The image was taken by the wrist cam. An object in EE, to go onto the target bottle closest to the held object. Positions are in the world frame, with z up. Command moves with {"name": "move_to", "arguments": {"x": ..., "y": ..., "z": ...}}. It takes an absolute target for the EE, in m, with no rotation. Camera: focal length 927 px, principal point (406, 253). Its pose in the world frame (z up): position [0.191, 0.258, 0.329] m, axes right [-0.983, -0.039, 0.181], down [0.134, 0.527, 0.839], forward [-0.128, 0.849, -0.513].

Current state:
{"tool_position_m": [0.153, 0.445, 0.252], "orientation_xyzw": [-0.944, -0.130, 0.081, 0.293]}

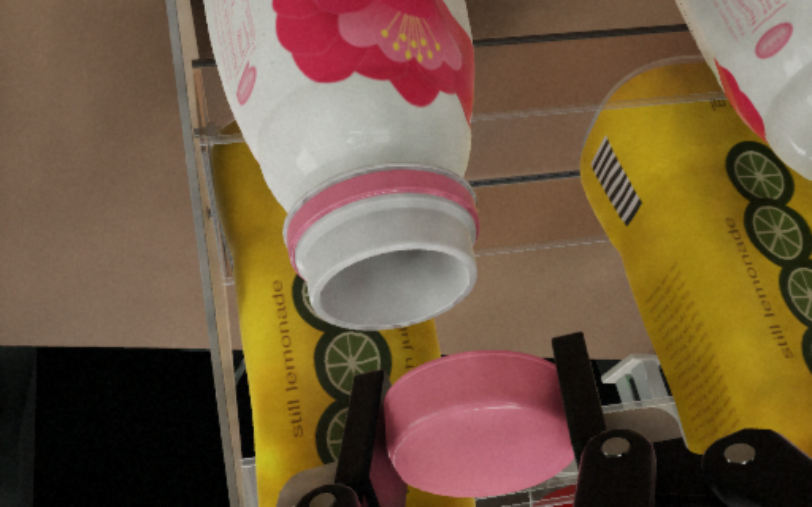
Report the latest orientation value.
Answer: [-0.944, -0.130, 0.081, 0.293]
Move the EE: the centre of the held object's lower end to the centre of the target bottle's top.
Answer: {"name": "move_to", "arguments": {"x": 0.168, "y": 0.427, "z": 0.232}}
